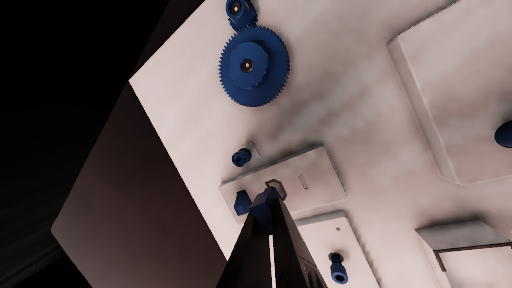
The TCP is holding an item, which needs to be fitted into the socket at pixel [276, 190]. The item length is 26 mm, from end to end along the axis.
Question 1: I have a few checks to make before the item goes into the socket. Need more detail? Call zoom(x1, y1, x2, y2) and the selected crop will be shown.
zoom(240, 130, 350, 240)
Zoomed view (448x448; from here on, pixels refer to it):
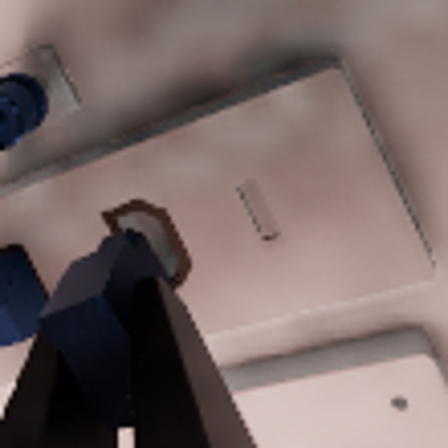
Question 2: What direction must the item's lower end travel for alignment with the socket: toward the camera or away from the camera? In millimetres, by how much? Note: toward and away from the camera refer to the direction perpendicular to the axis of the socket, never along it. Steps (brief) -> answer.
Leading end at (142, 268), socket at (150, 246)
Gap along the axis ≈ 28.4 mm
Pushed straight in, it lands at (165, 201)
Its miss has a component of 47.3 px toward the camera
Scale that way ≈ 3.81 px/mm
Offset = 47.3 / 3.81 = 12.4 mm
=> Away, 12.4 mm
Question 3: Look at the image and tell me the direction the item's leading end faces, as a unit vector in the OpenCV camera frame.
[0.32, -0.23, 0.92]
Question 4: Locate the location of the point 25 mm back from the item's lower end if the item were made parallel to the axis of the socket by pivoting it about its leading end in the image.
(110, 358)
